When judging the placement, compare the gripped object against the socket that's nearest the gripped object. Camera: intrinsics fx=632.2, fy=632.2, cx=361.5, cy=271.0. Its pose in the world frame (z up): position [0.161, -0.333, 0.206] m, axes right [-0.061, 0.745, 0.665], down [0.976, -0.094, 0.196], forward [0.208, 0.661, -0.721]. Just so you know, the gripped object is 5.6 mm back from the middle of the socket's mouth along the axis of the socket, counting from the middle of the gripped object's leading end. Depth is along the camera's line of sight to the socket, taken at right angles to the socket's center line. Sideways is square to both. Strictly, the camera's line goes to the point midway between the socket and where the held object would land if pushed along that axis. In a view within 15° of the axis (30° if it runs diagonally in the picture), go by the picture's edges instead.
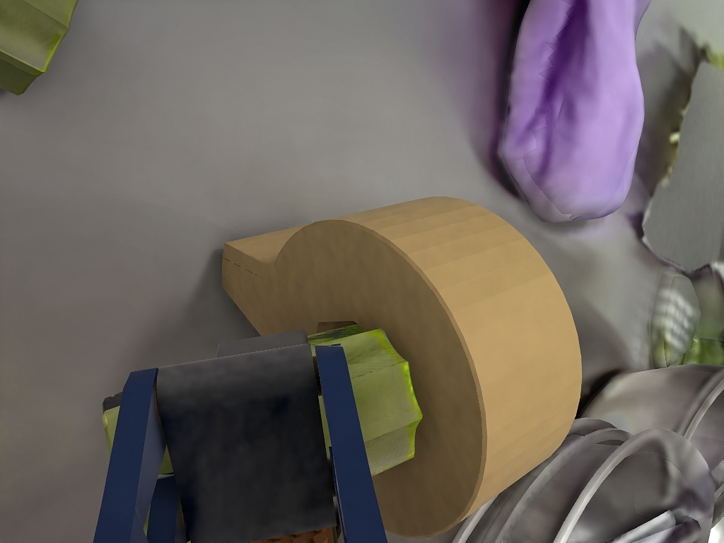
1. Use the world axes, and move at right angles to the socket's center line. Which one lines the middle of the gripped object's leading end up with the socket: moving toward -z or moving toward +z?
-z
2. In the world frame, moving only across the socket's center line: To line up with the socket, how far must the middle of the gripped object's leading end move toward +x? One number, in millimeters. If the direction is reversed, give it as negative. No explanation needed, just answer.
7.8
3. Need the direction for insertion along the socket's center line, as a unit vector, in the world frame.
[-0.13, 0.99, 0.00]
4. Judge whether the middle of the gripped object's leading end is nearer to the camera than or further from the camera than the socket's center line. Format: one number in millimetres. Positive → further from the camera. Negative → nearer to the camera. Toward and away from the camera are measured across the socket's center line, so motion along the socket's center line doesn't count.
-21.9
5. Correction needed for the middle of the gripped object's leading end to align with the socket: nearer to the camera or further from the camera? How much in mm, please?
further, 21.9 mm
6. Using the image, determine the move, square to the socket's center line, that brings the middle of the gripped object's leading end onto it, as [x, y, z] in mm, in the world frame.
[7.8, 1.1, -21.2]
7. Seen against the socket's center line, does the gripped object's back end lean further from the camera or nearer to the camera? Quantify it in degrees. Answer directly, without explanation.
further, 16°
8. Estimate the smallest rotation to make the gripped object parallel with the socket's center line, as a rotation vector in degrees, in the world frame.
[-16, -2, -5]
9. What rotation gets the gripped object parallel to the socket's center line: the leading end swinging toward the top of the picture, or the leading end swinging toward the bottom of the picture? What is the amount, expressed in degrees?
up, 6°
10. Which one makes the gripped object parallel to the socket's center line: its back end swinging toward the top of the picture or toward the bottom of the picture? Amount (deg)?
down, 6°
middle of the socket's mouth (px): (354, 381)
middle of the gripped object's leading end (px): (388, 386)
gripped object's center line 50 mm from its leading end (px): (205, 448)
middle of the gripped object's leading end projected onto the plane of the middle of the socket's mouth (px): (403, 379)
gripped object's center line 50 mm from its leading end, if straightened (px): (226, 463)
